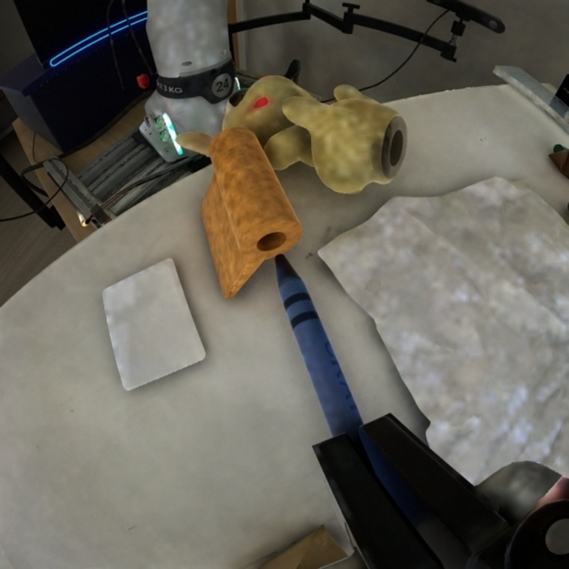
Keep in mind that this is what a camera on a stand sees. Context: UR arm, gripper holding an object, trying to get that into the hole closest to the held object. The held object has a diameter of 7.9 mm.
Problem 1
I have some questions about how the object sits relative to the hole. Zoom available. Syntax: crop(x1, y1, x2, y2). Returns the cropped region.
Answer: crop(220, 210, 370, 360)
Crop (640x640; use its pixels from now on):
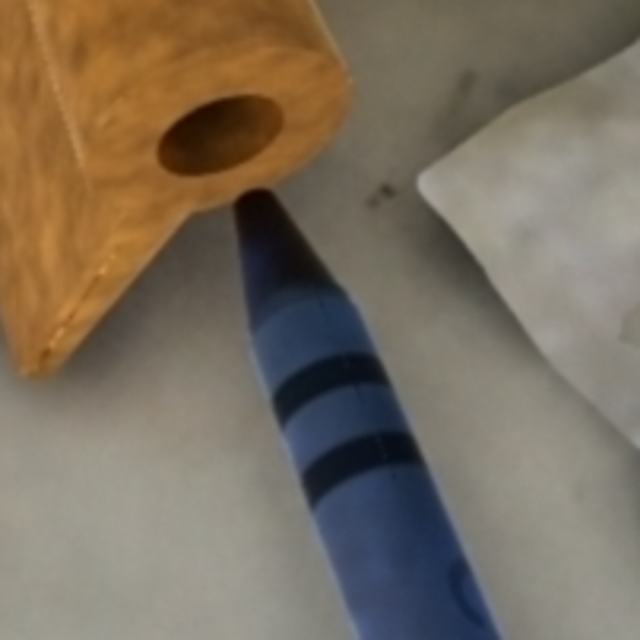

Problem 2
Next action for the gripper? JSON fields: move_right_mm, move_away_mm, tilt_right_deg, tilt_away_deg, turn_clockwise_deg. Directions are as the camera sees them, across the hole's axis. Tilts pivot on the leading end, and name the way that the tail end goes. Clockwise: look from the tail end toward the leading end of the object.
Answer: {"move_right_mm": -0.4, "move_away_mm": 0.3, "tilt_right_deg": 0, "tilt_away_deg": 12, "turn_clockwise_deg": 0}

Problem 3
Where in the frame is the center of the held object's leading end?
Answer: (252, 200)

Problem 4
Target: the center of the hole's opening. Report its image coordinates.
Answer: (221, 137)

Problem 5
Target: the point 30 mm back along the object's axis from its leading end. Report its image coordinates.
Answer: (397, 560)

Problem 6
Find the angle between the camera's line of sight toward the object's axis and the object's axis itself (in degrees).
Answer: 51°

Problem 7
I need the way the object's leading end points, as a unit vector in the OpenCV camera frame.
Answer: [-0.30, -0.78, 0.55]

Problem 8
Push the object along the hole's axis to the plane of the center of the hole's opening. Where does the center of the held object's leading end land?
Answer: (225, 133)
